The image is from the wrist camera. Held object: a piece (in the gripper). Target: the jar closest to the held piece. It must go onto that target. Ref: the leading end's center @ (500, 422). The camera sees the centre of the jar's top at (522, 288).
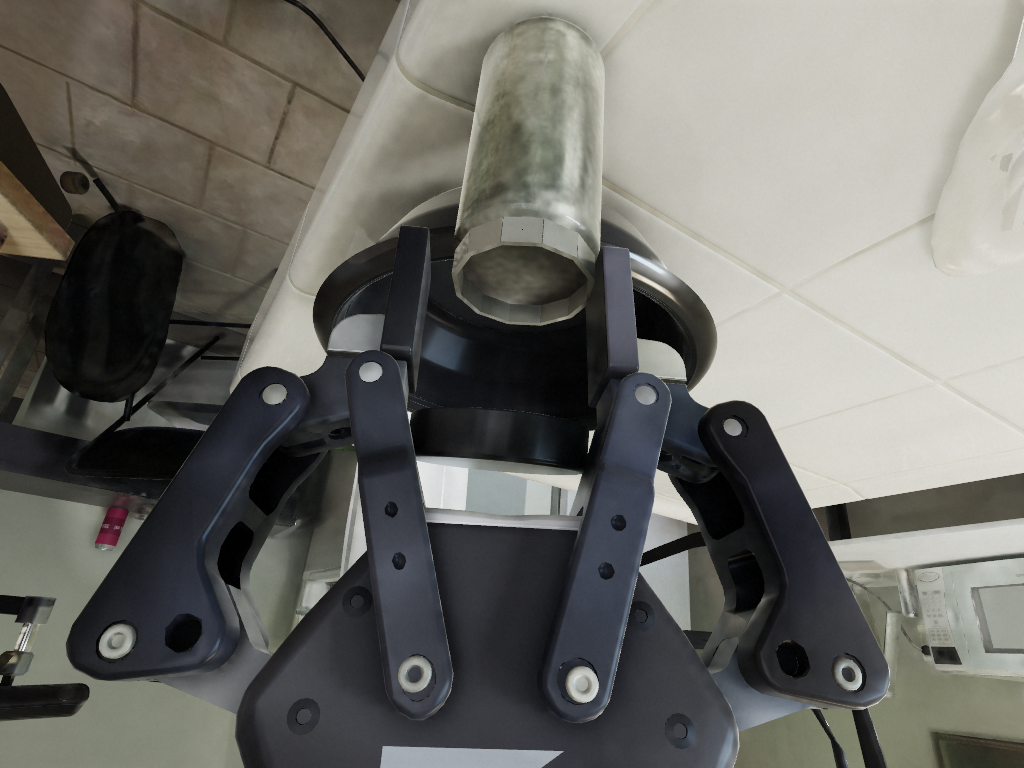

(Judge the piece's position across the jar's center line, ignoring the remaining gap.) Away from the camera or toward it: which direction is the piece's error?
Away from the camera.
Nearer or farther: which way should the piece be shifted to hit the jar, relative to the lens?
Nearer
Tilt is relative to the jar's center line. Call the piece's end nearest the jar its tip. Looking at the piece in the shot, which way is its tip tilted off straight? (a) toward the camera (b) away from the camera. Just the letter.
a
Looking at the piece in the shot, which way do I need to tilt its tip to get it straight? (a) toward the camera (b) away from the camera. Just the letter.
b
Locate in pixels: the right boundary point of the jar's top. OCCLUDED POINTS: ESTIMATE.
(594, 294)
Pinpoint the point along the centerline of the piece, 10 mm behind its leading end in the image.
(496, 462)
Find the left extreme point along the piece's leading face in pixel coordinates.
(411, 414)
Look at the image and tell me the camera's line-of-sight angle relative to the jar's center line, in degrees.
55°
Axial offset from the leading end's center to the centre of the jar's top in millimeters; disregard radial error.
37.0 mm
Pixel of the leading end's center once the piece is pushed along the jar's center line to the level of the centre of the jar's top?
(512, 299)
